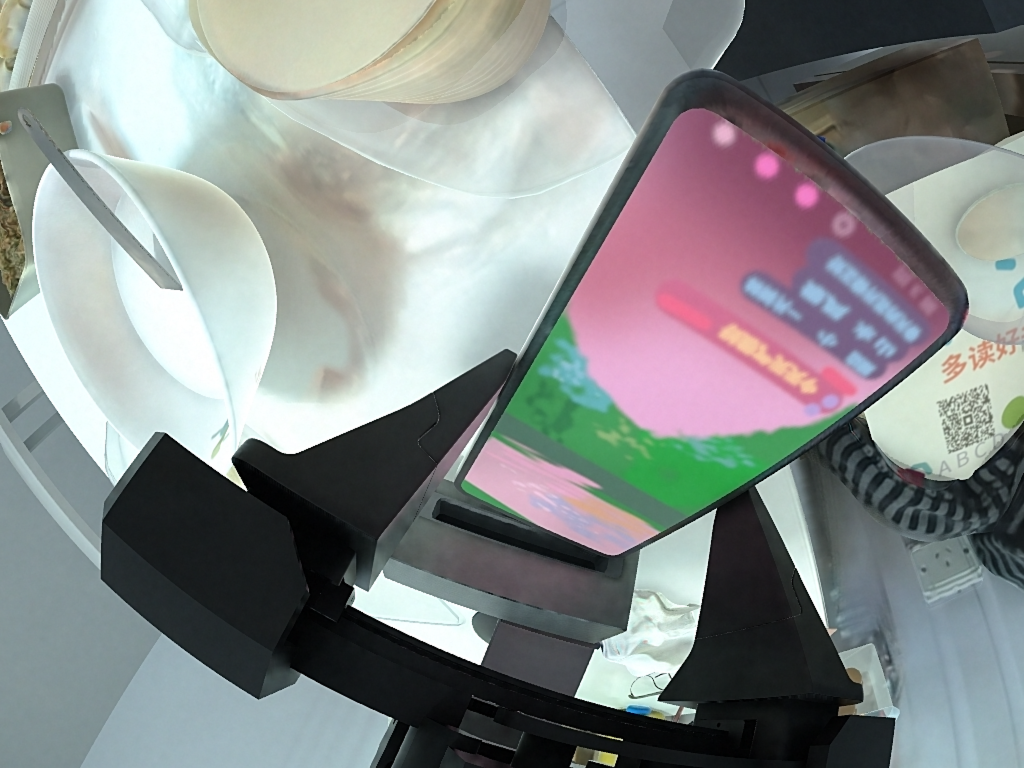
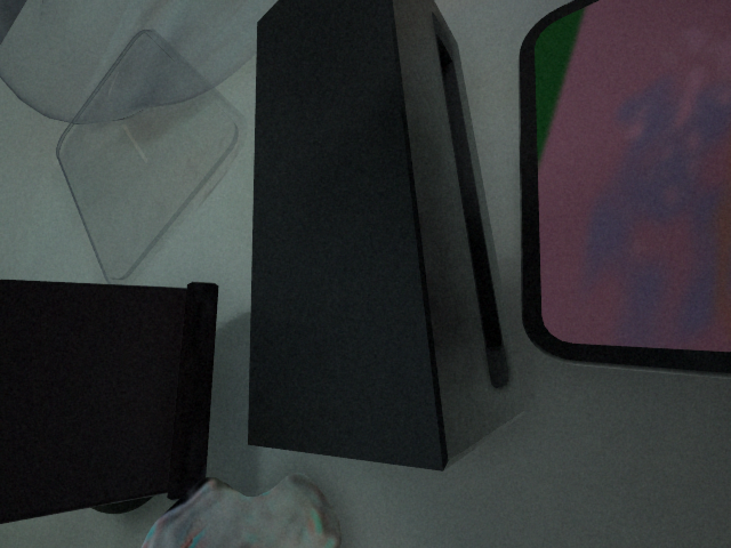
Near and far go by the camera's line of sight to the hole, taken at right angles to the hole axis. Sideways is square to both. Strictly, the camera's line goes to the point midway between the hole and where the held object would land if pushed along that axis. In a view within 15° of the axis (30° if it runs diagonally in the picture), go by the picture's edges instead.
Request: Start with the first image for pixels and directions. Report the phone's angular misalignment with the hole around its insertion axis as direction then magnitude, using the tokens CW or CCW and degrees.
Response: CW 3

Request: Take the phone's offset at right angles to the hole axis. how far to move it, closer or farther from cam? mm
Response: closer, 6 mm

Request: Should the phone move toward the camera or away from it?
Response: toward

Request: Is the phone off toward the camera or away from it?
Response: away

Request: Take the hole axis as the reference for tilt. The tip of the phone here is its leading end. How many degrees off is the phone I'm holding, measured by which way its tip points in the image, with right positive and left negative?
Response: -9°

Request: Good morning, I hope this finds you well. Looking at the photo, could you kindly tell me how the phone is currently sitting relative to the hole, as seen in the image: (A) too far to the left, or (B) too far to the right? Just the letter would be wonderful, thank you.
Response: B

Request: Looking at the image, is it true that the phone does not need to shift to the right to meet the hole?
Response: Yes

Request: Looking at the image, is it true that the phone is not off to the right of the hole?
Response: No
